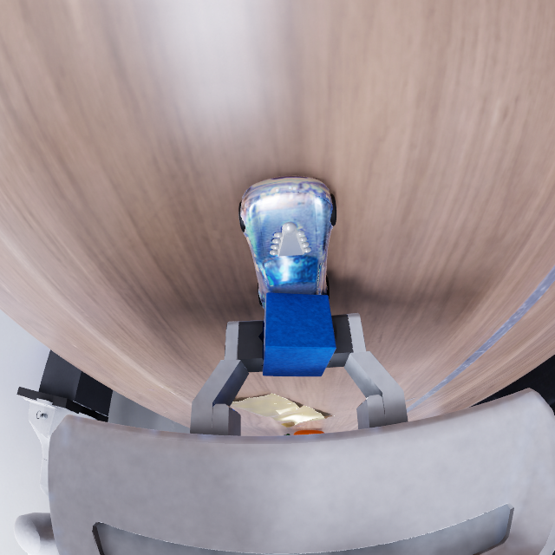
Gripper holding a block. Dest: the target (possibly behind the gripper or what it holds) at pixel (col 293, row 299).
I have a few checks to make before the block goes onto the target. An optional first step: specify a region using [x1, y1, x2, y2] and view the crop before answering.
[250, 280, 390, 420]
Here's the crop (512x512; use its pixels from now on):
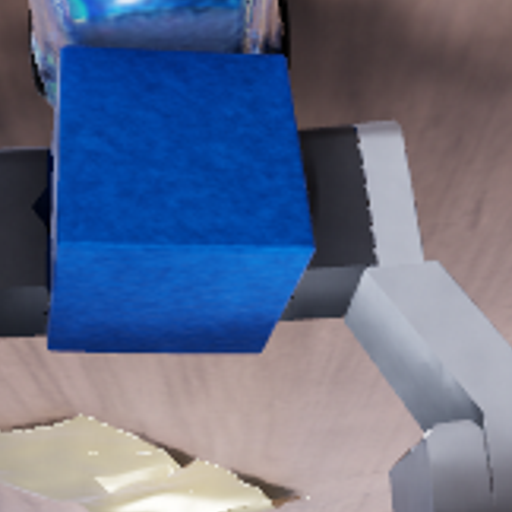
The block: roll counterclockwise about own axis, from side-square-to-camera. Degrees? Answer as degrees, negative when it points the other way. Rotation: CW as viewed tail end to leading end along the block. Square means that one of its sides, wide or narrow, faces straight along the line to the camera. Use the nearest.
-9
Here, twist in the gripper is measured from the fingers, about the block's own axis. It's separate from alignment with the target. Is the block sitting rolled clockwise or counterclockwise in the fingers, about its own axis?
Clockwise
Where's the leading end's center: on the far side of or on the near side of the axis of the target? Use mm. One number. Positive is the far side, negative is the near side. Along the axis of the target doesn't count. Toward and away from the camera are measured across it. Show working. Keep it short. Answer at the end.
Leading end at (160, 116), target at (159, 70)
Gap along the axis ≈ 2.0 mm
Pushed straight on, it lands at (159, 102)
Its miss has a component of 31.8 px to the far side
Scale that way ≈ 4.69 px/mm
Offset = 31.8 / 4.69 = 6.8 mm
Answer: 6.8
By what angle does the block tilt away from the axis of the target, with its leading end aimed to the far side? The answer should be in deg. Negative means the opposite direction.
5
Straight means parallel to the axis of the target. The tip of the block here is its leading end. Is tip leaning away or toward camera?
away
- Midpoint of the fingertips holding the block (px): (159, 150)
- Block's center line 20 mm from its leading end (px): (169, 267)
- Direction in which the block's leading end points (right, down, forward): [-0.01, -0.72, 0.69]
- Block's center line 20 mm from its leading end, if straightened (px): (168, 274)
